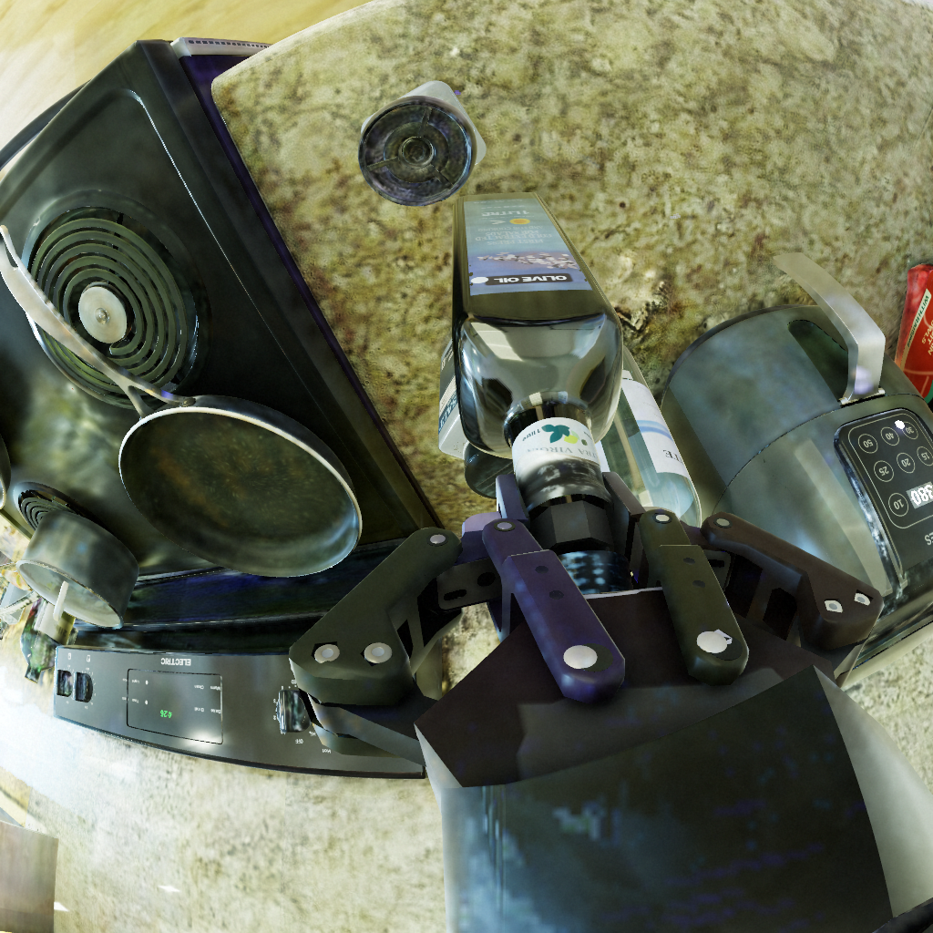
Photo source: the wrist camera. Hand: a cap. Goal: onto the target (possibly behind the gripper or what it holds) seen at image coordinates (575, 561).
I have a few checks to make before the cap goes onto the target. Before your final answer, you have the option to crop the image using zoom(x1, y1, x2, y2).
zoom(510, 470, 660, 620)
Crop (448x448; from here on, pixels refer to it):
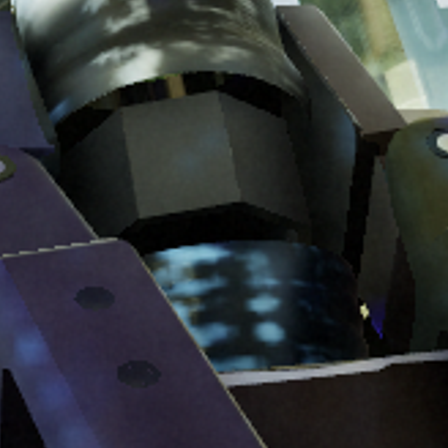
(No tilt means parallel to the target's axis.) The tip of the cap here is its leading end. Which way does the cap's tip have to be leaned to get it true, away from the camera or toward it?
Away
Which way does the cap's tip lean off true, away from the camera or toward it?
Toward
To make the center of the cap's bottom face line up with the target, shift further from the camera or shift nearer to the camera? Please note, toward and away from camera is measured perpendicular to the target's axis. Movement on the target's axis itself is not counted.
further
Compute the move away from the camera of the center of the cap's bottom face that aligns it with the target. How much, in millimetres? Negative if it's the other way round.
3.4
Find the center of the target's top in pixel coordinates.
(195, 273)
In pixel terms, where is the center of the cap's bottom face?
(199, 301)
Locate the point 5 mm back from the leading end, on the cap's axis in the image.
(205, 347)
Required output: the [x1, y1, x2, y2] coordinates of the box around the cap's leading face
[43, 239, 355, 351]
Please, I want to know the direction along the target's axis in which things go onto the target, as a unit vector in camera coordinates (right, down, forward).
[-0.02, -0.73, 0.68]
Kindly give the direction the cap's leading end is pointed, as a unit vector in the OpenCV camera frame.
[-0.02, -0.84, 0.55]
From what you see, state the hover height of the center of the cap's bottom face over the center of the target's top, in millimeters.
5.3 mm
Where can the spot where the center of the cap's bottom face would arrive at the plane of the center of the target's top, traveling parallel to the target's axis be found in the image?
(191, 257)
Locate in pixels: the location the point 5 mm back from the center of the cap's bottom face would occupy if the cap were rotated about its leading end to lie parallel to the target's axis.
(207, 344)
